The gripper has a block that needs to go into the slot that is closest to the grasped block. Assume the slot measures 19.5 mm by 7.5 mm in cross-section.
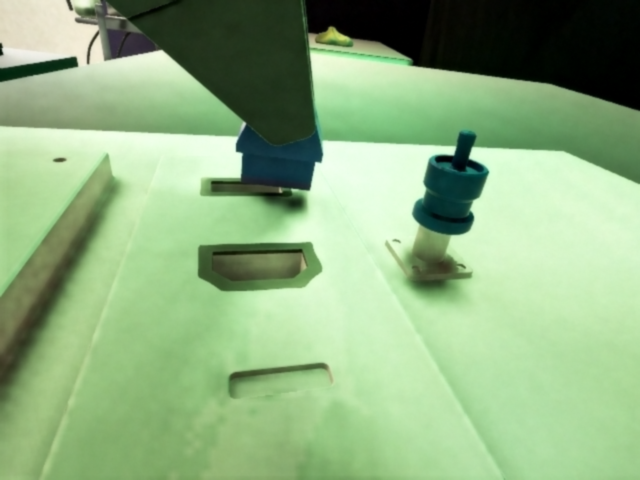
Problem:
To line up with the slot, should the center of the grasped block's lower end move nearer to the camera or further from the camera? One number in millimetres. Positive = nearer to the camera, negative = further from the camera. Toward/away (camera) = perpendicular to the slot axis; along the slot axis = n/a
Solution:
-2.7

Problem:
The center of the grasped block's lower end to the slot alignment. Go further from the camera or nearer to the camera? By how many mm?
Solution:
Further, 2.7 mm

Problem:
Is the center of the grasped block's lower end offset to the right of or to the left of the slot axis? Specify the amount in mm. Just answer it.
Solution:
Right, 8.0 mm

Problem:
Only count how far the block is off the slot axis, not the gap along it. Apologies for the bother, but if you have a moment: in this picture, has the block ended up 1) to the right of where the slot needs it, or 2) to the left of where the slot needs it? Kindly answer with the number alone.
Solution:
1

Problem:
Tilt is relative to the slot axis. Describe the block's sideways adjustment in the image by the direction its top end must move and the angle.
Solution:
Left, 2°

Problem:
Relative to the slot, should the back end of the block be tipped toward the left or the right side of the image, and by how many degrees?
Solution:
Toward the left side, 2 degrees

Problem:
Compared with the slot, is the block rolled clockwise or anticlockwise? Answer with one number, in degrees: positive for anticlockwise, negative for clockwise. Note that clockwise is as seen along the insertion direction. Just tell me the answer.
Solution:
-10

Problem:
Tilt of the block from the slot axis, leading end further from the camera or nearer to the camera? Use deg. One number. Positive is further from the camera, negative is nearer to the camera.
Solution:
10
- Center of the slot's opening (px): [246, 186]
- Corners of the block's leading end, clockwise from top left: [243, 169], [310, 178], [310, 191], [240, 182]
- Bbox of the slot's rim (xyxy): [210, 180, 283, 192]
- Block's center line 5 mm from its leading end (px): [278, 164]
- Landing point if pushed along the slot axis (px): [275, 192]
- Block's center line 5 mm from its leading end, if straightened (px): [277, 162]
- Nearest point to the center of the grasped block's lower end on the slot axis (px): [246, 174]
